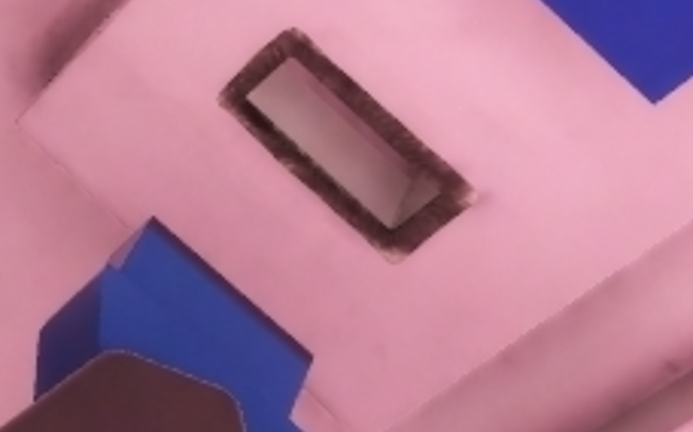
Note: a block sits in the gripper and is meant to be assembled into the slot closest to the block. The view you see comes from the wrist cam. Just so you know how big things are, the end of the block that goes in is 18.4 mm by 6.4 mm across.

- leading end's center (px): (211, 305)
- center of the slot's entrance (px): (341, 146)
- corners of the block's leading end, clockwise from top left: (110, 255), (153, 215), (315, 356), (268, 392)
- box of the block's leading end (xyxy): [110, 215, 315, 392]
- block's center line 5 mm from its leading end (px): (194, 339)
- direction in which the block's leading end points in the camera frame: [0.38, -0.47, 0.80]
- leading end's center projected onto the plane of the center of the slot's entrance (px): (282, 179)
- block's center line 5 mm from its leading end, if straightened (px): (193, 338)
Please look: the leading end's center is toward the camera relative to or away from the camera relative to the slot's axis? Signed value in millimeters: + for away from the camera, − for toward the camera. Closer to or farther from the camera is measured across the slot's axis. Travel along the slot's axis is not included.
6.5
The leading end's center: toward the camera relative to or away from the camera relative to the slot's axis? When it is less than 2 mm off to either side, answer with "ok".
away
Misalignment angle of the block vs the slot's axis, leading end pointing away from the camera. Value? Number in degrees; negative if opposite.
0
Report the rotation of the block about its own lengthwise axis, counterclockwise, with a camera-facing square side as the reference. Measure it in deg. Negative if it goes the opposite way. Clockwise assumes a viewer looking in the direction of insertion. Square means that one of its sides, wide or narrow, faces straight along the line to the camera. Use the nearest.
-17
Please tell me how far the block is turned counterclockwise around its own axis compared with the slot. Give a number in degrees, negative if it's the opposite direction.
1
